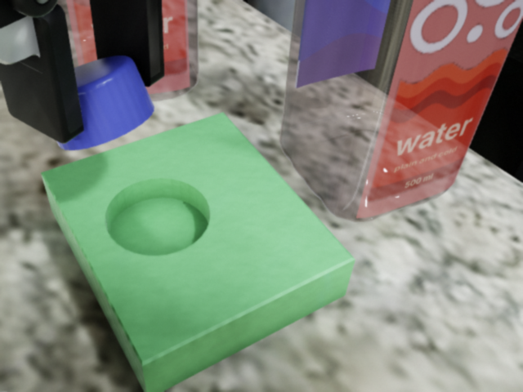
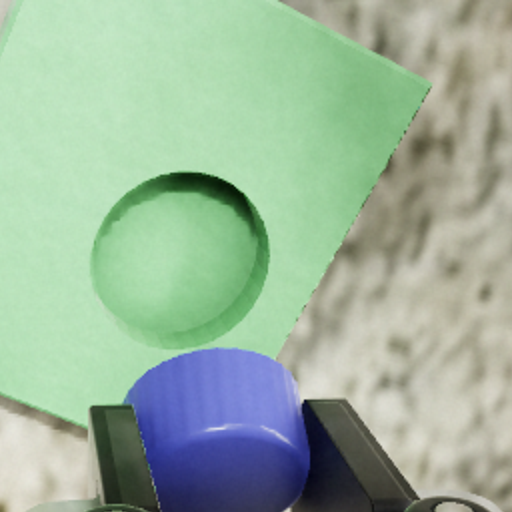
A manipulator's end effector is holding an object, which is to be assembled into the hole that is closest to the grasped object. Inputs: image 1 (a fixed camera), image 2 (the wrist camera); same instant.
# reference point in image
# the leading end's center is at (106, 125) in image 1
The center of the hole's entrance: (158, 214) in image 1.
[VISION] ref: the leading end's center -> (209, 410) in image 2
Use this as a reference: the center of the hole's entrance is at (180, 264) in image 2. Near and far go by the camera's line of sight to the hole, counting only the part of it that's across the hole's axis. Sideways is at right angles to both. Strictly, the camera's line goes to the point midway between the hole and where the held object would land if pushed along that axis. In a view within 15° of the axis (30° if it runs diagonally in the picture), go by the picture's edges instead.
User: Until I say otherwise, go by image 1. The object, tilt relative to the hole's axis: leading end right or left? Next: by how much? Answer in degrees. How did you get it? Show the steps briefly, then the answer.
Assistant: Leading end at (106, 125)
10 mm back along its center line: (93, 95)
If it were straight, that would be at (102, 98)
The difference has a component of 9.4 px left
At about 3.48 px/mm, that's 9.4 / 3.48 = 2.7 mm
Its tail end leans asin(2.7 / 10) = 16° that way, so its leading end points right
Answer: 16 degrees right
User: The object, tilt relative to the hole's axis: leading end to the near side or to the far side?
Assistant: Near side
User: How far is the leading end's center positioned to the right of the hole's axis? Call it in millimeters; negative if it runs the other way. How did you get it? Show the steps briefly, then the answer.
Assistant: Leading end at (106, 125), hole at (158, 214)
Gap along the axis ≈ 30.5 mm
Pushed straight in, it lands at (118, 194)
Its miss has a component of 36.6 px left
Scale that way ≈ 3.01 px/mm
Offset = 36.6 / 3.01 = 12.2 mm
Answer: -12.2
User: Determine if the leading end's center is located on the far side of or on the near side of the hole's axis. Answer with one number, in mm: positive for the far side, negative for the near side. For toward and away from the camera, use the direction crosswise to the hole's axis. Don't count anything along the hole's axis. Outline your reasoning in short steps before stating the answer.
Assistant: Image 1: leading end at (106, 125), hole at (158, 214)
Image 2: leading end at (209, 410), hole at (180, 264)
Let g be the gap along the axis, d the offset away from image 1's camera, and s the offset to the right in image 1
s ≈ -12.2 mm
In image 1 it looks 28.9 mm out along the axis: 0.67 g + 0.74 d + 0.03 s = 28.9
In image 2 it looks -8.6 mm across the axis (right is positive): -0.97 d - 0.24 s = -8.6
Solving: g = 30.6 mm, d = 11.9 mm
Answer: 11.9
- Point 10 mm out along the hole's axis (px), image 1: (156, 193)
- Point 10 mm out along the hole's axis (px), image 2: (189, 279)
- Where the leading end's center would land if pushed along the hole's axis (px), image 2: (179, 347)
